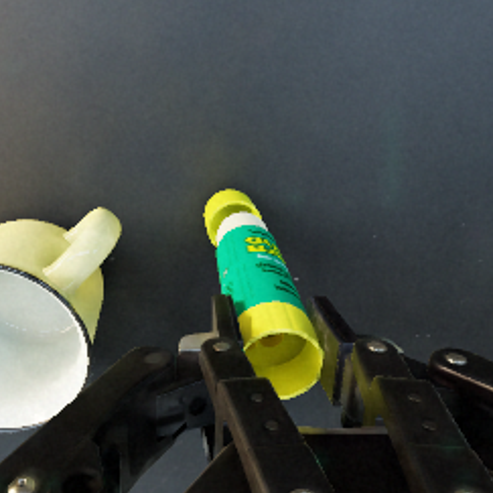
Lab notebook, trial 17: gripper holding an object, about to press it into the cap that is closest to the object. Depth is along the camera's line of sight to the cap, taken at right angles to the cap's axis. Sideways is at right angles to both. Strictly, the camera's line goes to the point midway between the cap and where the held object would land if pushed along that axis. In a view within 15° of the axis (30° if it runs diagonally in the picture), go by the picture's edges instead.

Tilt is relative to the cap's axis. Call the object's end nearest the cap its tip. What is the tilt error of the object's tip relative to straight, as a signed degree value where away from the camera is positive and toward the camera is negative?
-4°
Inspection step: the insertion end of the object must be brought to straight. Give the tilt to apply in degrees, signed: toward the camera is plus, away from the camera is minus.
-4°
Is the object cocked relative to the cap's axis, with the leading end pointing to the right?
yes
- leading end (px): (241, 233)
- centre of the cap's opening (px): (235, 227)
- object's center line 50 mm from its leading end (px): (253, 278)
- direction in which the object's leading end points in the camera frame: [0.00, -0.48, 0.88]
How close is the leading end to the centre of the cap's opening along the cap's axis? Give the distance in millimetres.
Unclear from this far: roughly 0 to 15 mm. A closer look would settle it.
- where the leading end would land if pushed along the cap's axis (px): (238, 227)
